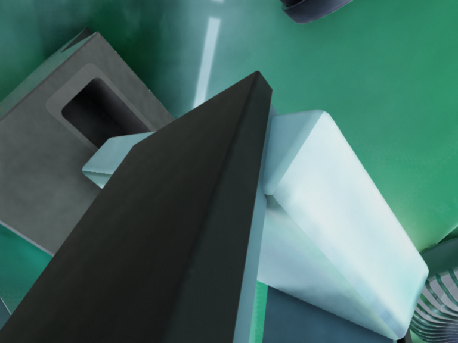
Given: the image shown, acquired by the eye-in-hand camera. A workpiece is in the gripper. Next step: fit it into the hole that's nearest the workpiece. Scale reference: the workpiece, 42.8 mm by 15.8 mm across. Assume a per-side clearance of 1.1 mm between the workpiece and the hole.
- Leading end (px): (141, 192)
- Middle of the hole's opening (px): (127, 140)
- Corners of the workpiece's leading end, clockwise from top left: (110, 135), (192, 209), (168, 242), (78, 170)
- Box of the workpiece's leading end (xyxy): [78, 135, 192, 242]
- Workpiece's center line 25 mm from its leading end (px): (173, 199)
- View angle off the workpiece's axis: 23°
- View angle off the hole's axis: 22°
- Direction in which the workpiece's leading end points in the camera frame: [-0.59, -0.04, 0.80]
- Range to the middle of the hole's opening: 13.1 cm
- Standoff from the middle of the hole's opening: 5.7 mm
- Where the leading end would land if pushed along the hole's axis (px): (134, 189)
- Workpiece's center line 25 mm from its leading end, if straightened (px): (175, 206)
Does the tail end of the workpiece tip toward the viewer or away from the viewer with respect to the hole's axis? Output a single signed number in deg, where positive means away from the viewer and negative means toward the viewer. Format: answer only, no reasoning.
-3
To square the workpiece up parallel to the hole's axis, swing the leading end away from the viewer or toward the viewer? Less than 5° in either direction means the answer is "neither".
neither
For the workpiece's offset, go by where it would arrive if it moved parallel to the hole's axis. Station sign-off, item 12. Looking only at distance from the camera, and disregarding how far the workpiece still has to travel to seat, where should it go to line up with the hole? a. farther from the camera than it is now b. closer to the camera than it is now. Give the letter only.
b
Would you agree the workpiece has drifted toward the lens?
No
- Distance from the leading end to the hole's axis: 18.4 mm
